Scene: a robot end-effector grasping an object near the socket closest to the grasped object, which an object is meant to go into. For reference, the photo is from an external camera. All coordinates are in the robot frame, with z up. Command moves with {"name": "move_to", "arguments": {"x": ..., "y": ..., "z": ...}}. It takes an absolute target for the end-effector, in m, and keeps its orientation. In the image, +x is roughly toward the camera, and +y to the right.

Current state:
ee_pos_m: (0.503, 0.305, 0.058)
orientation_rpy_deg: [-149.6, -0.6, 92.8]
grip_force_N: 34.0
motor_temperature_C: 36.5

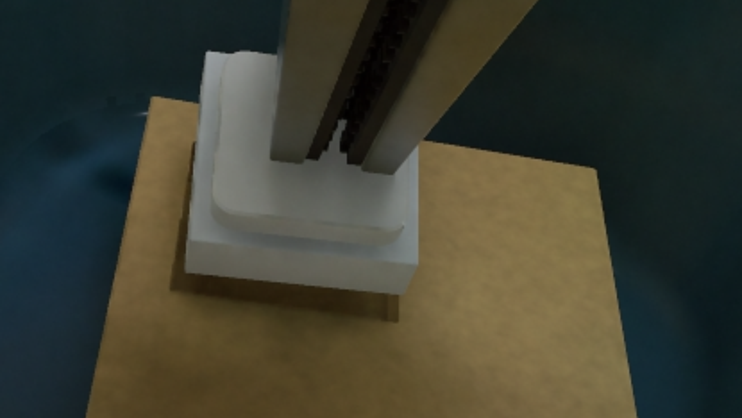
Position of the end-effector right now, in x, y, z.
(0.503, 0.305, 0.058)

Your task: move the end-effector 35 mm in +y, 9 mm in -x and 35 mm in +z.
{"name": "move_to", "arguments": {"x": 0.494, "y": 0.340, "z": 0.093}}
